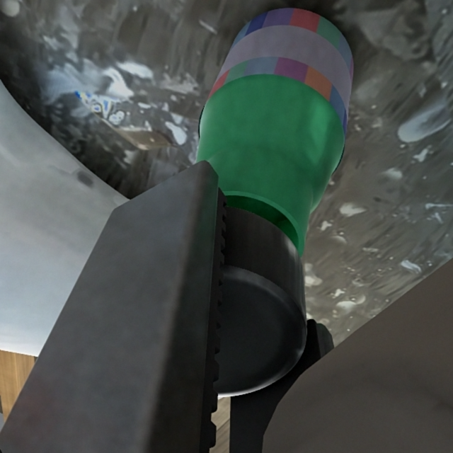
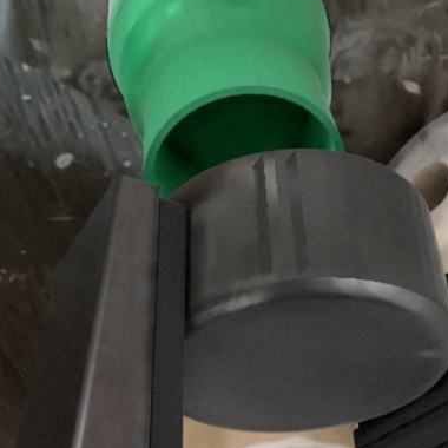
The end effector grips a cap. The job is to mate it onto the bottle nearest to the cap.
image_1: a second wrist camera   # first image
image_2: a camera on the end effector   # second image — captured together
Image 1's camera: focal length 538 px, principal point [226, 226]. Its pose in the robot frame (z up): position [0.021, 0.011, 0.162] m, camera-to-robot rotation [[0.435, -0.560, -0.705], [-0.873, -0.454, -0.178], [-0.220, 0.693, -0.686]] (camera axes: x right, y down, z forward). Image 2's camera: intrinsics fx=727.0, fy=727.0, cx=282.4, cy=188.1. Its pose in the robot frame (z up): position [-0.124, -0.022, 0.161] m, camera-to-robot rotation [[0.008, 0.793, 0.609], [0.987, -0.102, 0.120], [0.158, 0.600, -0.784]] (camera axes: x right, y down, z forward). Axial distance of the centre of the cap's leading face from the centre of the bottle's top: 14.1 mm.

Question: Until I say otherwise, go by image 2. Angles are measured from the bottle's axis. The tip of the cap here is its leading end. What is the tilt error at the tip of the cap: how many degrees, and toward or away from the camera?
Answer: 11° toward the camera
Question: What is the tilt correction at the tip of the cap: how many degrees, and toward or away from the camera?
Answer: 11° away from the camera
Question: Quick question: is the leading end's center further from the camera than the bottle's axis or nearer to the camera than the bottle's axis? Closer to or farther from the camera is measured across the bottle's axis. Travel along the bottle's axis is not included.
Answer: Further
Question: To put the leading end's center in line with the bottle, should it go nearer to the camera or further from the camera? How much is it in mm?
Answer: 1.8 mm nearer
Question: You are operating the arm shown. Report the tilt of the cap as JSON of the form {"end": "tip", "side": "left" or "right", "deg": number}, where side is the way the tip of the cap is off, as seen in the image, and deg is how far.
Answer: {"end": "tip", "side": "right", "deg": 6}
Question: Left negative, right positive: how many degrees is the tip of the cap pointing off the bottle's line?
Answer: 6°
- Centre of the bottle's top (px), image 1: [242, 238]
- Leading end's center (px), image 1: [215, 275]
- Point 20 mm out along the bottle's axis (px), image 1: [222, 309]
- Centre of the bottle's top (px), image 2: [246, 174]
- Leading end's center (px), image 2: [289, 245]
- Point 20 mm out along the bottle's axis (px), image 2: [266, 274]
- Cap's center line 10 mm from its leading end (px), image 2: [296, 315]
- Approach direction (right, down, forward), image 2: [-0.16, -0.60, 0.78]
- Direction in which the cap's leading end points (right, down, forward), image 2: [-0.08, -0.76, 0.65]
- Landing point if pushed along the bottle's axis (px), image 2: [272, 179]
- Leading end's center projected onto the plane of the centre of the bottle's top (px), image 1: [230, 227]
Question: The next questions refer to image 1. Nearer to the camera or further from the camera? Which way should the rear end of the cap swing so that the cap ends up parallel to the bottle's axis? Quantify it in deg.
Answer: 10° further
